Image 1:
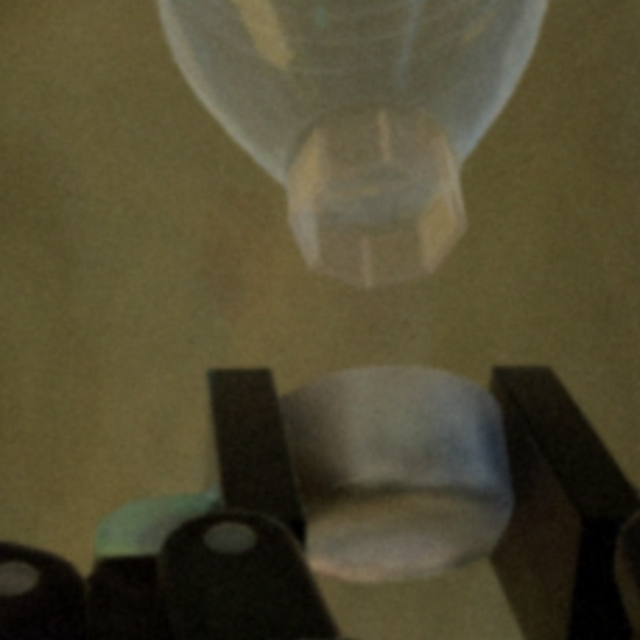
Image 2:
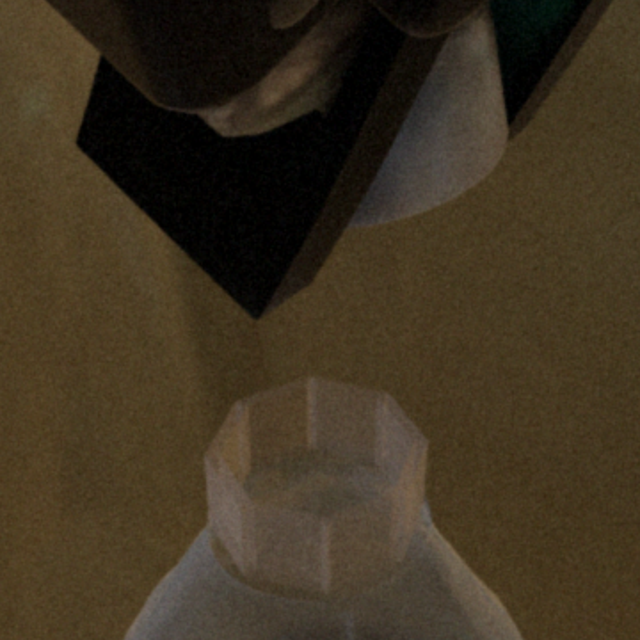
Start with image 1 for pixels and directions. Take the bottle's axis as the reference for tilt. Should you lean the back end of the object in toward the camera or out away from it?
toward
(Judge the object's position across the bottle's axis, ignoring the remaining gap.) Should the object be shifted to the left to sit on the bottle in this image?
No
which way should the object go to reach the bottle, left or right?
right
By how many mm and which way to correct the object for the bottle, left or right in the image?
2 mm right
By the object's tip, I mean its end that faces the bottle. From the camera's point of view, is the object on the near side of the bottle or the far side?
The near side.
